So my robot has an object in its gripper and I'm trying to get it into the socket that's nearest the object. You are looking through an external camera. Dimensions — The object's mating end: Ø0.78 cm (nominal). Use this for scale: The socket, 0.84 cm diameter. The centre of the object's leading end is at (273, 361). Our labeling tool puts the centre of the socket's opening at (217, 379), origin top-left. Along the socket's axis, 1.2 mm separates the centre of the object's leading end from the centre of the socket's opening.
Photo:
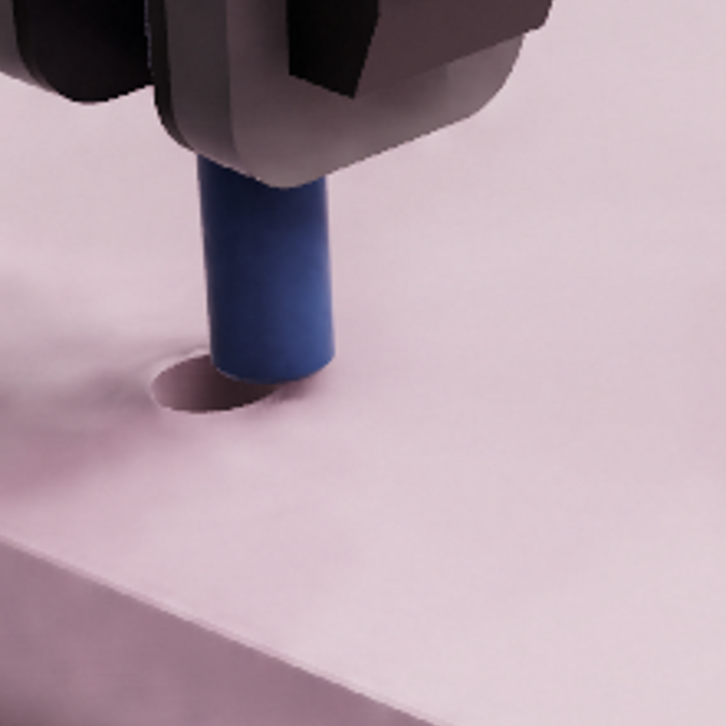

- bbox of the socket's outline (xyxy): [151, 350, 283, 410]
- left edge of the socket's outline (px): (151, 388)
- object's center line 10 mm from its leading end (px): (264, 209)
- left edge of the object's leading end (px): (211, 366)
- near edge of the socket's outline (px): (220, 408)
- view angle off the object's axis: 67.4 degrees
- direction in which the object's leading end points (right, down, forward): [0.07, 0.89, 0.44]
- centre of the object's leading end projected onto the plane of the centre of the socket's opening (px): (275, 379)
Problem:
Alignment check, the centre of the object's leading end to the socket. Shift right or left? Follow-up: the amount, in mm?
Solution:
left, 3.6 mm
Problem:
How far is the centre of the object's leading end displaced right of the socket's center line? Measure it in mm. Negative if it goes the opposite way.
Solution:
3.6
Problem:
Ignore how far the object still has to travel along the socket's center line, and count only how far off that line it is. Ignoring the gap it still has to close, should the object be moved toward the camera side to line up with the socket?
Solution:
No
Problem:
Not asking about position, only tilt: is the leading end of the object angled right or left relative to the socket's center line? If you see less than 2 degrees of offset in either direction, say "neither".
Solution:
left
